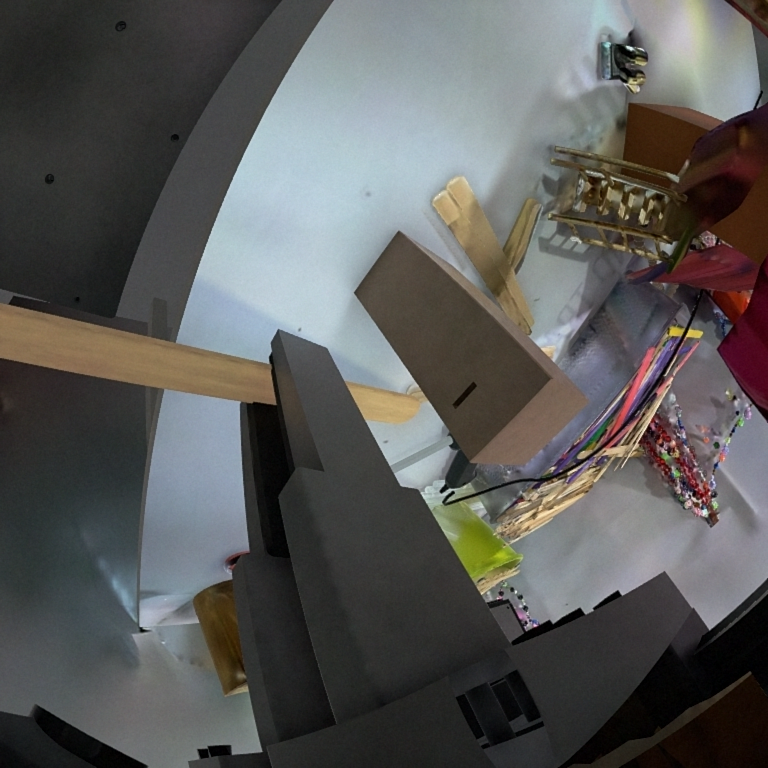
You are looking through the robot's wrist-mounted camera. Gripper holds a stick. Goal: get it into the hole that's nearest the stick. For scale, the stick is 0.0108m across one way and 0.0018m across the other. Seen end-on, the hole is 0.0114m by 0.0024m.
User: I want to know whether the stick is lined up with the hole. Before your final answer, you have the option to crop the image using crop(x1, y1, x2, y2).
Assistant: crop(300, 320, 500, 520)
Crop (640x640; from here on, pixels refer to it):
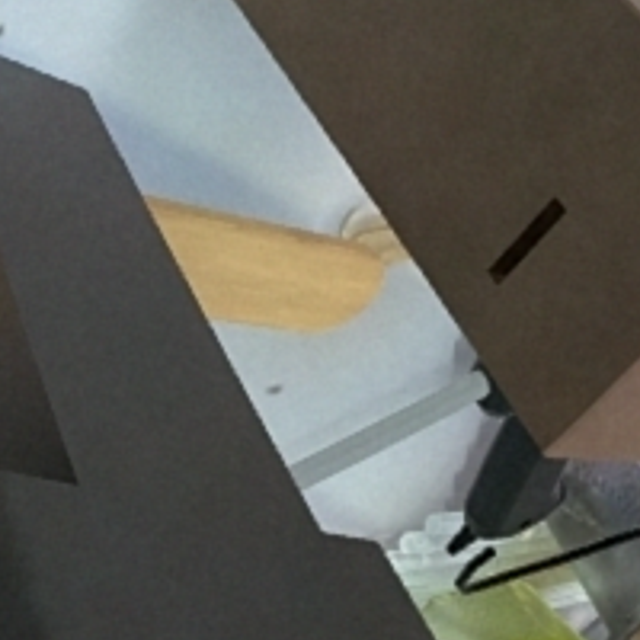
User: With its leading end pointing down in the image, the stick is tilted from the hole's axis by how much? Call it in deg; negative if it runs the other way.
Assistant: -1
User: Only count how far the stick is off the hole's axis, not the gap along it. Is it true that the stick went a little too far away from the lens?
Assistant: Yes
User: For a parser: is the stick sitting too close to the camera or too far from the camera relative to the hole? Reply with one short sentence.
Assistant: It is too far from the camera.
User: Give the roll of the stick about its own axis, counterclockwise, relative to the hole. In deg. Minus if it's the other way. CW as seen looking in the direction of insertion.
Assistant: 2
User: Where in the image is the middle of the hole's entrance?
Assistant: [526, 241]
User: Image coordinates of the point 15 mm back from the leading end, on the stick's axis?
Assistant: [265, 277]
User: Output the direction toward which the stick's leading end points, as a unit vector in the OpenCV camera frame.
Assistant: [0.69, 0.16, 0.70]
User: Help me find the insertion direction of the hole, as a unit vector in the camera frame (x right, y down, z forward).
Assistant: [0.71, 0.19, 0.68]
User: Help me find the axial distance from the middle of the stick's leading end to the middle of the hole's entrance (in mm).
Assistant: 15.8
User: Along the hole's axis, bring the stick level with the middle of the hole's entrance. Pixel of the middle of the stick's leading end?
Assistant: [462, 314]
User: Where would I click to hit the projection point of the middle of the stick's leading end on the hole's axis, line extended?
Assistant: [436, 214]
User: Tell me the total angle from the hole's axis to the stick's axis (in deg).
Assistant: 2
